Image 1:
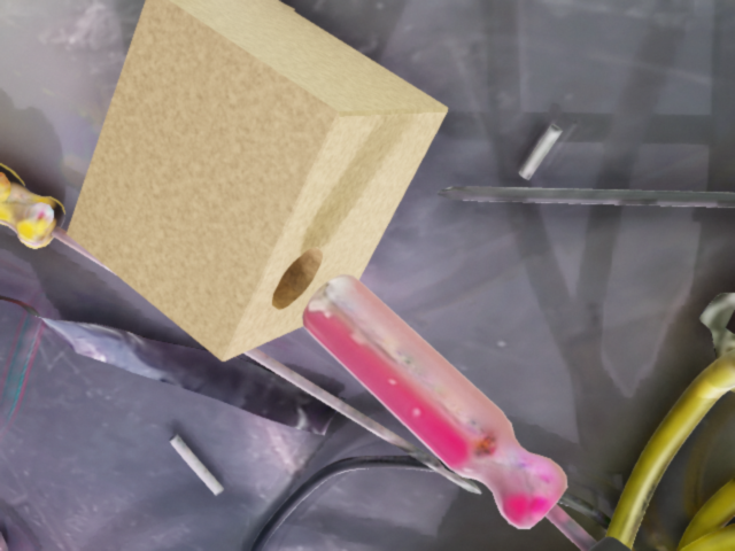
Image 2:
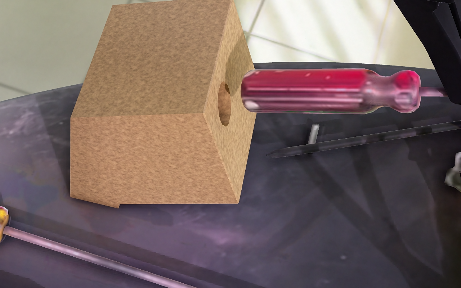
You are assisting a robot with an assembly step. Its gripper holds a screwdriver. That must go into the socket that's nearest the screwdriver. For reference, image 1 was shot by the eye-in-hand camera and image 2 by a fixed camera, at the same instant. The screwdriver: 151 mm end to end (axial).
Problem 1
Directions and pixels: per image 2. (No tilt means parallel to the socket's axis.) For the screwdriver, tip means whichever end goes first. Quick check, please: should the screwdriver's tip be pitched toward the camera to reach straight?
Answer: Yes
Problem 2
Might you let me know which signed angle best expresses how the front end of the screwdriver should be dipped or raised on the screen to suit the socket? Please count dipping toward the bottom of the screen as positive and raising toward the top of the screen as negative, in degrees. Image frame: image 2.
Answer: +2.5°
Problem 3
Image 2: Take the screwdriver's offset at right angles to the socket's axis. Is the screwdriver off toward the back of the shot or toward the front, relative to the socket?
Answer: Toward the front
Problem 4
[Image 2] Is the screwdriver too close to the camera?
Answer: Yes.
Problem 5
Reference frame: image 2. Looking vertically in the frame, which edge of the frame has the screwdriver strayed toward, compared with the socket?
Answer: The top edge
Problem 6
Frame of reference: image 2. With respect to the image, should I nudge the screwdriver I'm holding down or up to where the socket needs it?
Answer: down
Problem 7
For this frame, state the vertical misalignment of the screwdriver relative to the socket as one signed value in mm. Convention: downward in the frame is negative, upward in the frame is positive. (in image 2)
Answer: +4.8 mm
